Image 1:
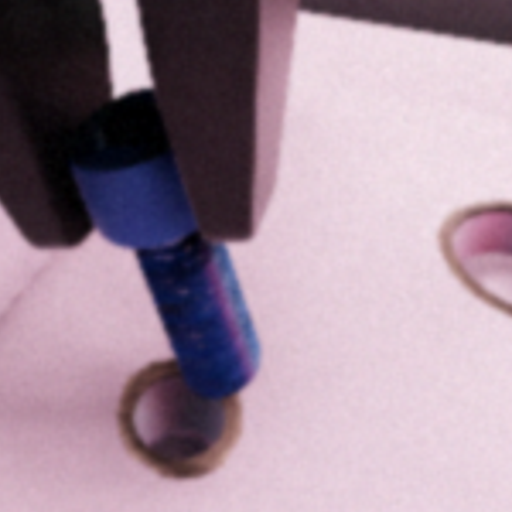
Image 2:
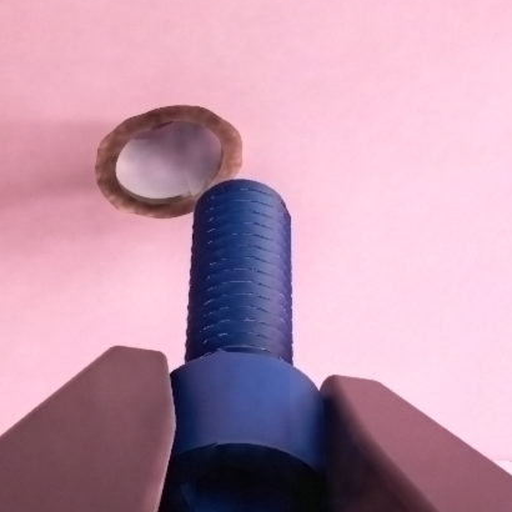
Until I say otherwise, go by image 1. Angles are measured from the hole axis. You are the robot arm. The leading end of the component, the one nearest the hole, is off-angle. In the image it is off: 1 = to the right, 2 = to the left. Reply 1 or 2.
1
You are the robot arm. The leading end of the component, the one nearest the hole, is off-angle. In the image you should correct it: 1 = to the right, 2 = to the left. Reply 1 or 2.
2
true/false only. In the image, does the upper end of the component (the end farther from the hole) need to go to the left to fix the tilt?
false
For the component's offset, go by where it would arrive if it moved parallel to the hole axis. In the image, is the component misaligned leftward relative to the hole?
No
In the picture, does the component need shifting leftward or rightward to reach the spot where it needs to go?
It needs shifting leftward.
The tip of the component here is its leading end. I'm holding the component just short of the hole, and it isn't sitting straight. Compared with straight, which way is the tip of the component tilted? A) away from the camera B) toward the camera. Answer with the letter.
B
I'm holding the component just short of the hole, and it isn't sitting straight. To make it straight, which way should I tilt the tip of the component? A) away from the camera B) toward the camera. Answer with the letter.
A
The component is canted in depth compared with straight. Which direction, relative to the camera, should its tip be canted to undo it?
Away from the camera
